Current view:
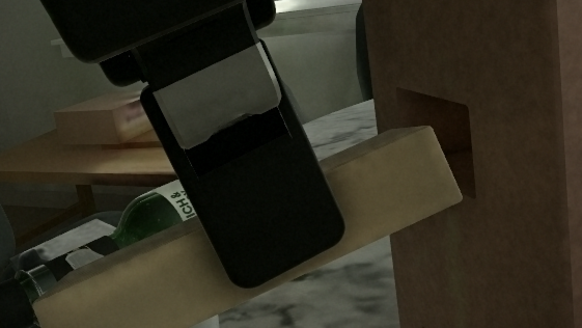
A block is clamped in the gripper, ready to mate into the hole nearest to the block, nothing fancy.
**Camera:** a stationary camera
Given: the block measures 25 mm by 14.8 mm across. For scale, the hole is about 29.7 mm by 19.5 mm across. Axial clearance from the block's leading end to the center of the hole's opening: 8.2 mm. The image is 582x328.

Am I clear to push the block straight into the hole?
No. Swing the block's back end 10 degrees toward the top of the picture and 10 degrees toward the viewer, pivoting on its leading end. Turn it 15 degrees clockwise, as seen from its back end. Shift the block 4 mm toward the top of the picture and 10 mm away from the viewer. Then guide it straight in.
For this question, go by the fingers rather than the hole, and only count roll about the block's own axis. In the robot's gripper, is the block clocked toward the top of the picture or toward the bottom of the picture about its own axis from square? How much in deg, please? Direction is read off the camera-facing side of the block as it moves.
up, 12 degrees
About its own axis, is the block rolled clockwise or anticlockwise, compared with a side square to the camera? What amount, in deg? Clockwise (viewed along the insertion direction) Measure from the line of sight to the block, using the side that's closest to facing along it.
clockwise, 9 degrees
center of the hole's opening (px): [432, 138]
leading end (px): [425, 160]
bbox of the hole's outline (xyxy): [395, 86, 476, 200]
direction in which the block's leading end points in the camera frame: [0.91, -0.39, 0.10]
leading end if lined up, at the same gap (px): [398, 146]
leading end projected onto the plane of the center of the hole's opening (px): [461, 151]
